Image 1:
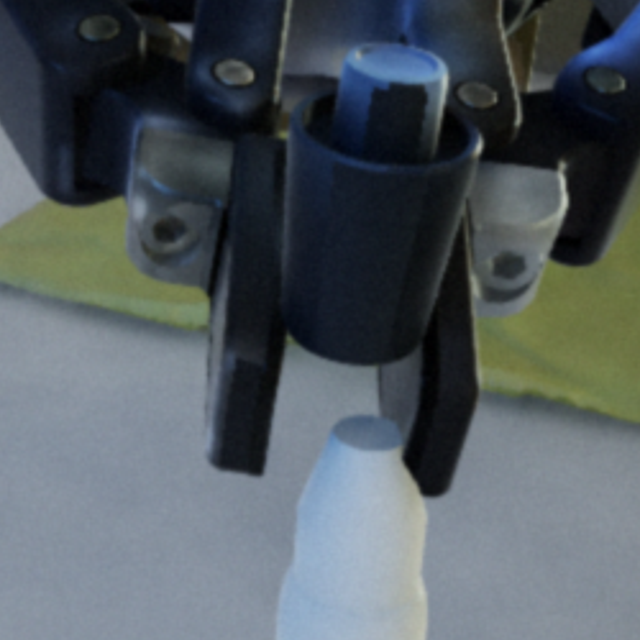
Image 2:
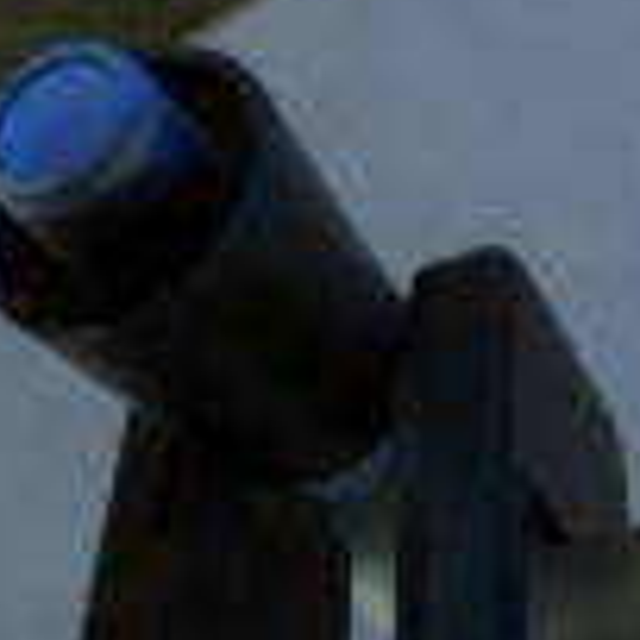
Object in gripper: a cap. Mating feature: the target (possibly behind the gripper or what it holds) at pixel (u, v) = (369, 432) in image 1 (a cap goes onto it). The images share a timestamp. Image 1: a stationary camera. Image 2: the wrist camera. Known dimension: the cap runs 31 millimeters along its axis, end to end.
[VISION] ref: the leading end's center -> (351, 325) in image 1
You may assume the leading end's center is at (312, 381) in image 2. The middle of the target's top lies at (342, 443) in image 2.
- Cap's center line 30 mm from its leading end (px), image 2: (58, 121)
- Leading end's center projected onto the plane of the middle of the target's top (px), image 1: (342, 427)
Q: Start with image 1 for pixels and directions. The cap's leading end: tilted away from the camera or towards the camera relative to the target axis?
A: Away
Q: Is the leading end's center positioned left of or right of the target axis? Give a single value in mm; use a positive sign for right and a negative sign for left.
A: -3.0
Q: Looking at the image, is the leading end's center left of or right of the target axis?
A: Left
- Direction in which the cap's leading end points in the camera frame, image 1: [-0.08, 0.85, 0.51]
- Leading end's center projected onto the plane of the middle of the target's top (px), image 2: (383, 444)
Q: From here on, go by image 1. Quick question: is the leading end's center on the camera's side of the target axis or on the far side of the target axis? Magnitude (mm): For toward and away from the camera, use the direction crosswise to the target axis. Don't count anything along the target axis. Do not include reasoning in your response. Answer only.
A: Far side, 0.5 mm
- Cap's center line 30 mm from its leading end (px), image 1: (395, 66)
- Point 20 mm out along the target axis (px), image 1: (385, 264)
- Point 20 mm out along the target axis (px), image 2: (219, 338)
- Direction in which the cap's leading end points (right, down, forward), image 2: [0.39, 0.53, 0.76]
